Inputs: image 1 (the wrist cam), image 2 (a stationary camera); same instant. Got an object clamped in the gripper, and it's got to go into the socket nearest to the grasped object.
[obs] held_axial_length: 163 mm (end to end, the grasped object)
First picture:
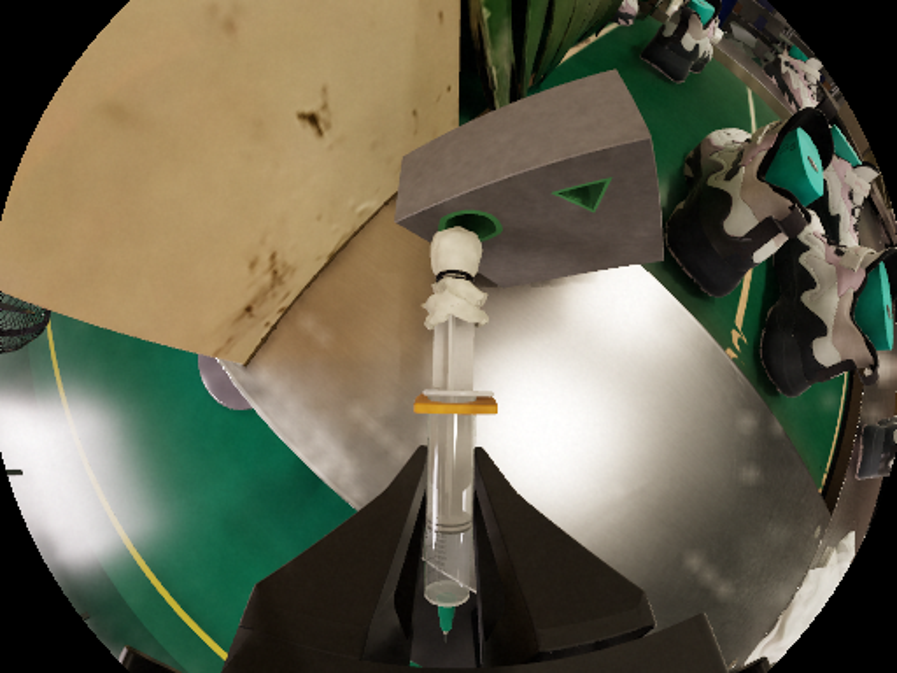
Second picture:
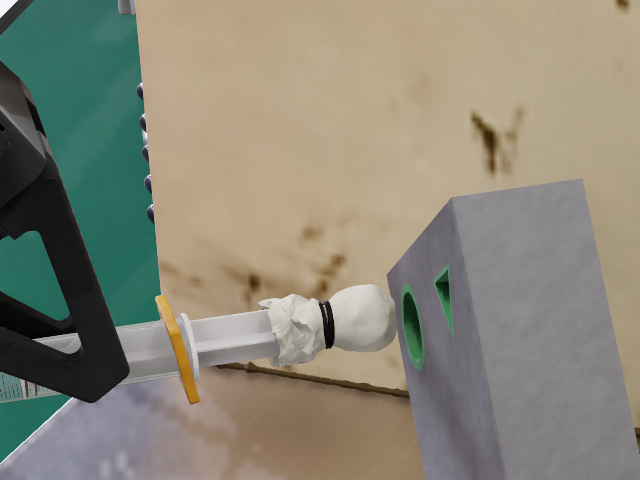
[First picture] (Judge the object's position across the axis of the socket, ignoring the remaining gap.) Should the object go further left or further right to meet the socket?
right
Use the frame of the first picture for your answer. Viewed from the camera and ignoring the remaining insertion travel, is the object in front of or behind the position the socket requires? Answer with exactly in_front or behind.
in_front
